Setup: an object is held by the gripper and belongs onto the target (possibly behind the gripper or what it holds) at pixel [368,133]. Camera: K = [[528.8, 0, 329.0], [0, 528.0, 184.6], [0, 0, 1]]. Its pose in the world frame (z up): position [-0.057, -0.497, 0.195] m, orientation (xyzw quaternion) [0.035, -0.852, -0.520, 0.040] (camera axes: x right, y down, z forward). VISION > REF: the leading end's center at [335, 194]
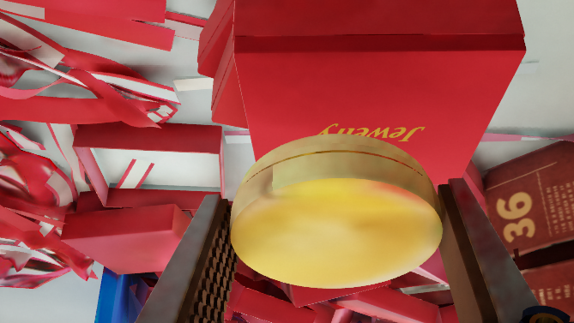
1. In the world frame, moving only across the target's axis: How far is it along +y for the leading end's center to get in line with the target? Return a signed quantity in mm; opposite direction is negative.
23.9
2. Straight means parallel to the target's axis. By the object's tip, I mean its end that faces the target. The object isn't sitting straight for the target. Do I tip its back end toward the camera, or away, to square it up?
Away
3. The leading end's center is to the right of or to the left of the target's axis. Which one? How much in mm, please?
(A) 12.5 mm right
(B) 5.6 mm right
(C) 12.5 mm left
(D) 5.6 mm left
C
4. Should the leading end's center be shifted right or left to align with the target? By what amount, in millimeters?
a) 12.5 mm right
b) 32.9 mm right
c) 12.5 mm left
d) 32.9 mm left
a
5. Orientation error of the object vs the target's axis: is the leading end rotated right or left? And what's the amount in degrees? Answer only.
0°
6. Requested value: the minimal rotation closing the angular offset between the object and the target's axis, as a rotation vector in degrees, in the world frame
[-10, -2, 0]
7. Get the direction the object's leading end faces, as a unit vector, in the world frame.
[-0.03, 0.17, -0.99]
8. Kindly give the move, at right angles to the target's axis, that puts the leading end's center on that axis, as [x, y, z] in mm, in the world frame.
[-16.9, 23.9, 0.0]
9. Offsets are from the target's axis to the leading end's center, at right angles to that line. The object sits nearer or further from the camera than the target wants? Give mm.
Nearer, 26.4 mm.
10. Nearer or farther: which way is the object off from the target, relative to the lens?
Nearer
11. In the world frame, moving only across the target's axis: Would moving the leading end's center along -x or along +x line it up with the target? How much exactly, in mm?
-x, 16.9 mm
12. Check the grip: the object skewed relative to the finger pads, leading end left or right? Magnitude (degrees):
0°
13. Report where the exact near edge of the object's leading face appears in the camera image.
[327, 131]
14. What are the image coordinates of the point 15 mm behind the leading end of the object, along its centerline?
[336, 237]
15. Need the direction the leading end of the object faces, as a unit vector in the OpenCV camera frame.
[-0.02, -0.80, 0.60]
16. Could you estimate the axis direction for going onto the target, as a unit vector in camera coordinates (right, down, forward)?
[-0.03, -0.89, 0.46]
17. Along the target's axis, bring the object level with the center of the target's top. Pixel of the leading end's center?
[330, 92]
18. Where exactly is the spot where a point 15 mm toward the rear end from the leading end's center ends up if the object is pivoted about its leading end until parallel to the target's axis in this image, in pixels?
[336, 241]
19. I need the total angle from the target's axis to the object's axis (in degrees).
10°
